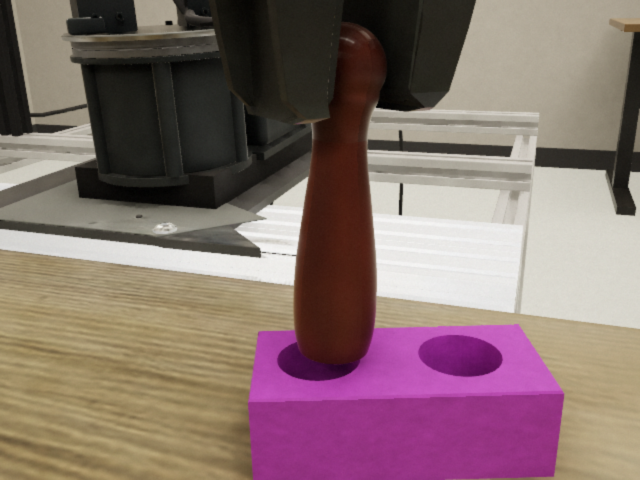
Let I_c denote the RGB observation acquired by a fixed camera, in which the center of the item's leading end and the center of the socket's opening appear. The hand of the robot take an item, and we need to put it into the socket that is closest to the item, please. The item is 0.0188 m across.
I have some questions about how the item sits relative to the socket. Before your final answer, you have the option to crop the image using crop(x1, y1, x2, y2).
crop(120, 90, 490, 460)
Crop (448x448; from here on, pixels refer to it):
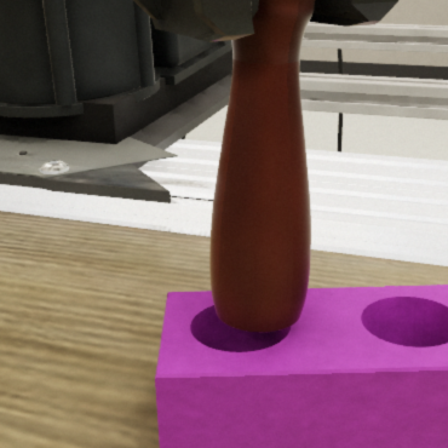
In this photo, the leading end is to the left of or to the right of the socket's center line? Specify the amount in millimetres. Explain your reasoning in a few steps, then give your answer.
Leading end at [258, 313], socket at [240, 324]
Gap along the axis ≈ 2.6 mm
Pushed straight in, it lands at [258, 325]
Its miss has a component of 17.8 px to the right
Scale that way ≈ 5.17 px/mm
Offset = 17.8 / 5.17 = 3.4 mm
So: right, 3.4 mm
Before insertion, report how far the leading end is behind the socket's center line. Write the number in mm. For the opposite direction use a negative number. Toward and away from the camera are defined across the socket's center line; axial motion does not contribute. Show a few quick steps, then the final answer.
Leading end at [258, 313], socket at [240, 324]
Gap along the axis ≈ 2.6 mm
Pushed straight in, it lands at [258, 325]
Its miss has a component of 0.7 px toward the viewer
Scale that way ≈ 2.64 px/mm
Offset = 0.7 / 2.64 = 0.3 mm
So: -0.3
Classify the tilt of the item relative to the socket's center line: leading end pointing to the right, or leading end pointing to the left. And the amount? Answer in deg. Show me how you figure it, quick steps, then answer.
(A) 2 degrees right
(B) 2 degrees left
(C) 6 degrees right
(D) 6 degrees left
Leading end at [258, 313]
50 mm back along its center line: [266, 52]
If it were straight, that would be at [254, 54]
The difference has a component of 11.8 px to the right
At about 5.82 px/mm, that's 11.8 / 5.82 = 2.0 mm
Its top leans asin(2.0 / 50) = 2° that way, so its leading end points to the left
So: B
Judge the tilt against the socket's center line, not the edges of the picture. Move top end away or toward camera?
toward
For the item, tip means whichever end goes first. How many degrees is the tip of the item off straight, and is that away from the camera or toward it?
2°, toward the camera
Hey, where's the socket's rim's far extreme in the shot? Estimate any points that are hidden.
[240, 300]
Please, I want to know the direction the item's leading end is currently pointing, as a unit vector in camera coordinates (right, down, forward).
[-0.02, 0.95, 0.30]
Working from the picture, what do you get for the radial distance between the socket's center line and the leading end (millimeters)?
3.5 mm
